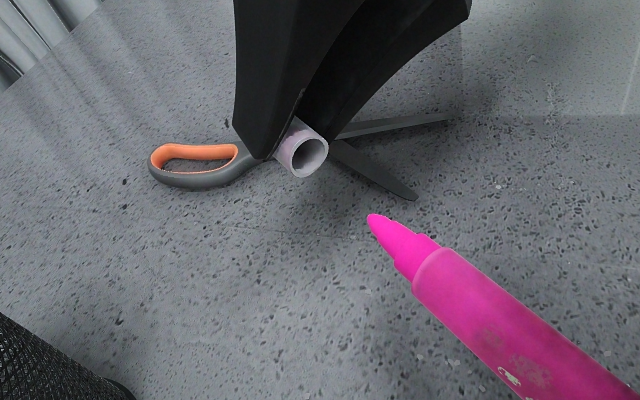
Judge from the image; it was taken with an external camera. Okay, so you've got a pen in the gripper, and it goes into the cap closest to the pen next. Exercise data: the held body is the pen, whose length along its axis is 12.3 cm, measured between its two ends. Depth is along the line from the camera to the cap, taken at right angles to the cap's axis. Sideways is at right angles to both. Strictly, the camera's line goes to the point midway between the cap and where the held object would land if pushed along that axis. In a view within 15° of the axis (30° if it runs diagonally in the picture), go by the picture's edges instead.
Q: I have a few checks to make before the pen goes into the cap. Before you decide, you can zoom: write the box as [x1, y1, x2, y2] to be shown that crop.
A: [240, 120, 420, 300]
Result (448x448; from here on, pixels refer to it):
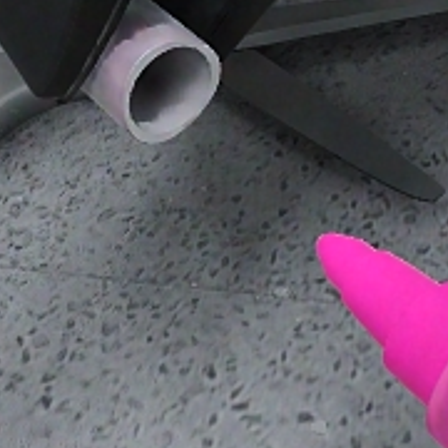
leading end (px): (321, 239)
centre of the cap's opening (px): (170, 90)
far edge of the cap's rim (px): (195, 112)
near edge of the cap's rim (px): (144, 67)
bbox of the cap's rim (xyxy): [128, 46, 211, 133]
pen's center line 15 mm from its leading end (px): (411, 316)
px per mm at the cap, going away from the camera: 5.5
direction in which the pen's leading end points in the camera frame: [-0.56, -0.51, 0.66]
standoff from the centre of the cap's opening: 30.0 mm
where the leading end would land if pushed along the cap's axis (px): (174, 110)
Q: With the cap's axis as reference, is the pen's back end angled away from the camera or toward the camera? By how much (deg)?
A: toward, 1.9°
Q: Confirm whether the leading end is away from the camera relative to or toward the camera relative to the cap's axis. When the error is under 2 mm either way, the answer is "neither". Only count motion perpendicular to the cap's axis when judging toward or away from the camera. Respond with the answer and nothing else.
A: away
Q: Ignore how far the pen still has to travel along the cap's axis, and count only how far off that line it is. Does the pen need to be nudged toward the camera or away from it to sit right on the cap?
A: Toward it
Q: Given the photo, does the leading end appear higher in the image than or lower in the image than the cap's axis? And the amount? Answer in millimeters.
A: lower, 1.6 mm
